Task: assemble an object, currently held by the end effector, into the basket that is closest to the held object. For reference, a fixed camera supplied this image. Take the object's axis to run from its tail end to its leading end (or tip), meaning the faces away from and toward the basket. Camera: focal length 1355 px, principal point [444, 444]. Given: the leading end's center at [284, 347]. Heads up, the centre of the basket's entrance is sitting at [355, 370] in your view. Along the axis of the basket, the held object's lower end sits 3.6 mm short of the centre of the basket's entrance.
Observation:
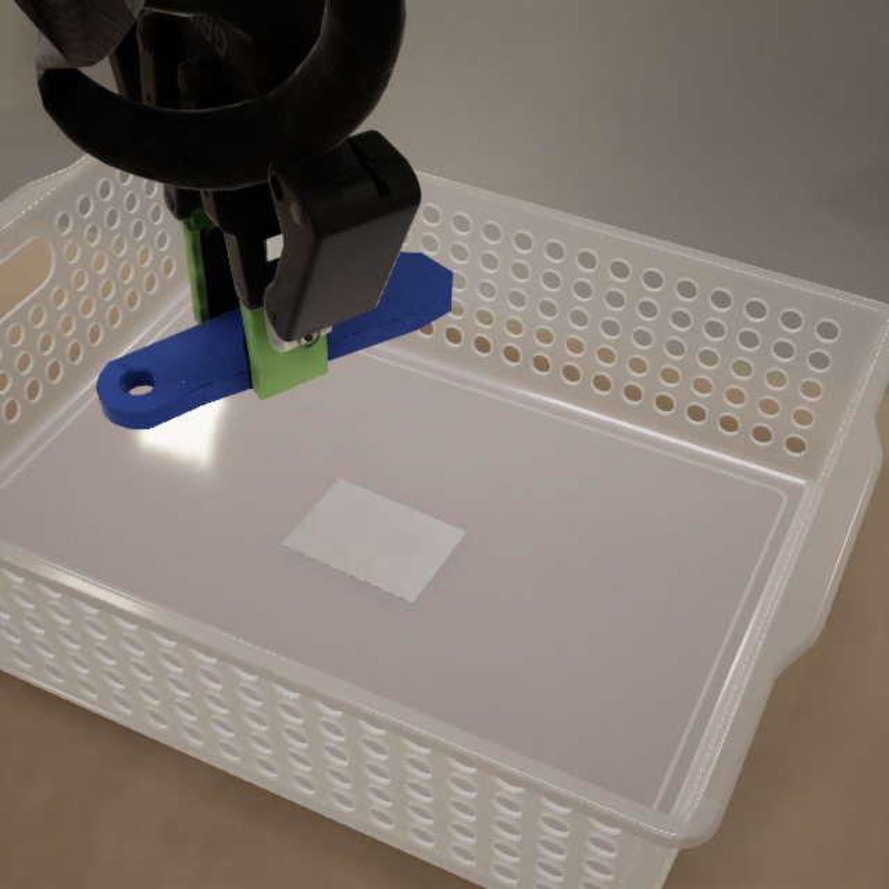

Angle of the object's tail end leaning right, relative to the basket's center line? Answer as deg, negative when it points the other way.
-1
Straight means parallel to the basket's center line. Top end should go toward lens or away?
away
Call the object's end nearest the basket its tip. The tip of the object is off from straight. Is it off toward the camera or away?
away
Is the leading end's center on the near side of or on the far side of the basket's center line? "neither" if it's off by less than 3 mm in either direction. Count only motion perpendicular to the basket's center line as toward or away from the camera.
Far side
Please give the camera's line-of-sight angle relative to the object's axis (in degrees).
46
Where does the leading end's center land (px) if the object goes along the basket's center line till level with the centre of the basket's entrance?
[285, 357]
